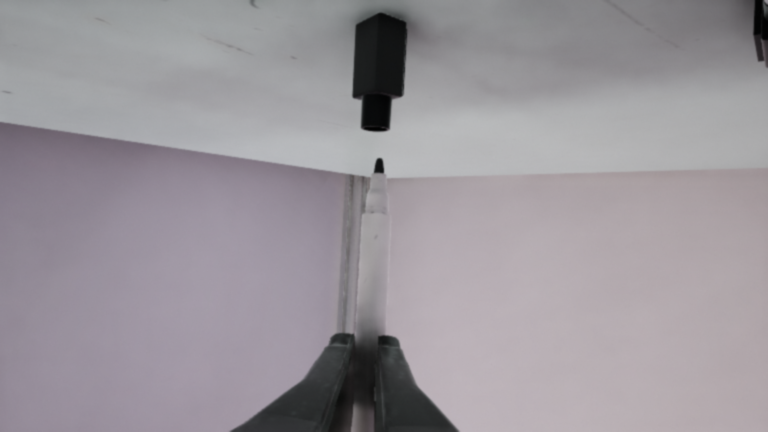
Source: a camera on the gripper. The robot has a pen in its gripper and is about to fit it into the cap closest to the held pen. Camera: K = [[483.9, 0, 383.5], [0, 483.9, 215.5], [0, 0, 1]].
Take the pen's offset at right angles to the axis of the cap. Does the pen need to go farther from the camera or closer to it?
Closer to the camera, by 2 mm.
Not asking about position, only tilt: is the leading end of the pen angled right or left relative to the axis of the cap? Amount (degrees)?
0 degrees
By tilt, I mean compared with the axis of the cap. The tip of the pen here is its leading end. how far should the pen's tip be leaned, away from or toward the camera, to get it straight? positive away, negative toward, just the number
-8°
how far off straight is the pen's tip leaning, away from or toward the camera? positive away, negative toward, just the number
+8°
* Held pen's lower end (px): [379, 158]
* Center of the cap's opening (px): [375, 129]
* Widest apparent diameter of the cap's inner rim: 24 px
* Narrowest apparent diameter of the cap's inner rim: 4 px
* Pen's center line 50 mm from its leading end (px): [371, 319]
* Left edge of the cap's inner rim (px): [363, 128]
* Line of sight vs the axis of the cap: 79 degrees
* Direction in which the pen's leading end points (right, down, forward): [0.05, -0.99, 0.16]
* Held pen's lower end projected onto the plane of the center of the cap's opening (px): [381, 130]
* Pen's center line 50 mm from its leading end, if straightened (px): [371, 316]
